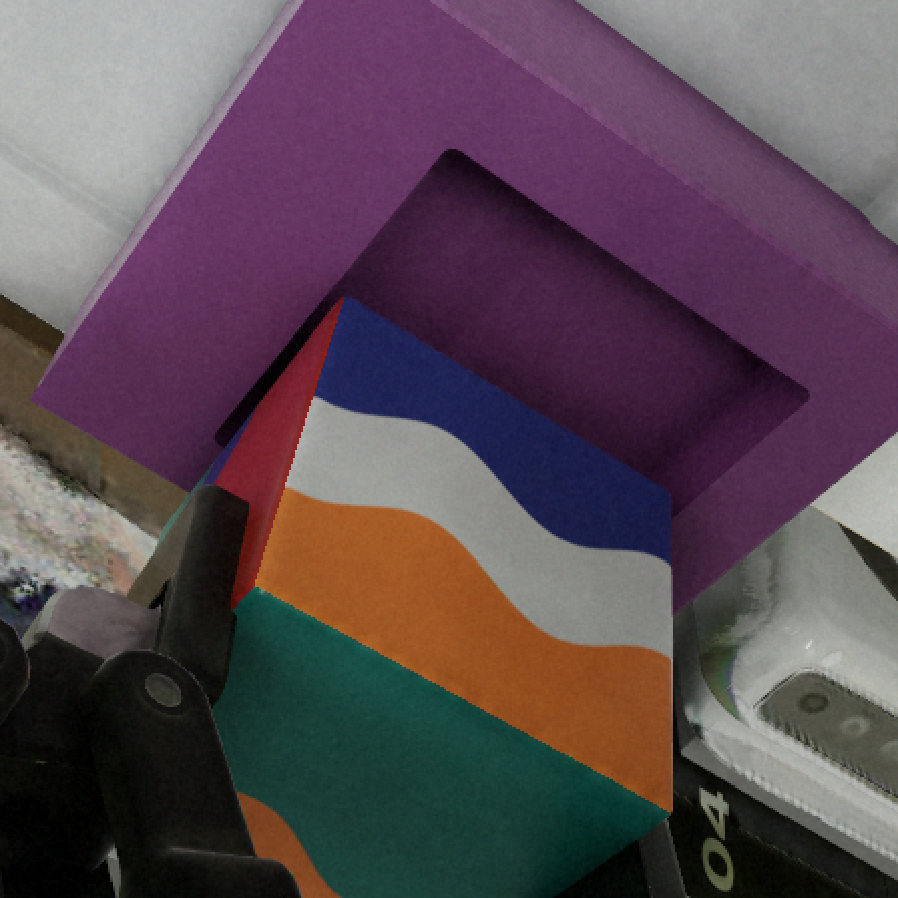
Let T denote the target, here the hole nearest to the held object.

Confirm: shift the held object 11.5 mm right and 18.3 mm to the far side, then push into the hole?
Not yet. That move goes the wrong way. Shift the held object 11.5 mm right and 18.3 mm to the near side. Then push it straight in.

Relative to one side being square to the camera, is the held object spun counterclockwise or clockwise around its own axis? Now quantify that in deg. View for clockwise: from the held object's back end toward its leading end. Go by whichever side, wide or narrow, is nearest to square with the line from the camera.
Clockwise, 24°
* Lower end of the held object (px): [407, 509]
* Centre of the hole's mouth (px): [499, 417]
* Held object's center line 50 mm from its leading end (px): [351, 777]
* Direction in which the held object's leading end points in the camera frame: [0.14, -0.59, 0.79]
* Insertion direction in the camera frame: [0.12, -0.57, 0.81]
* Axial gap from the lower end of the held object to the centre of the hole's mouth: 1.8 mm
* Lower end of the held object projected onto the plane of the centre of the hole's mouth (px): [408, 501]
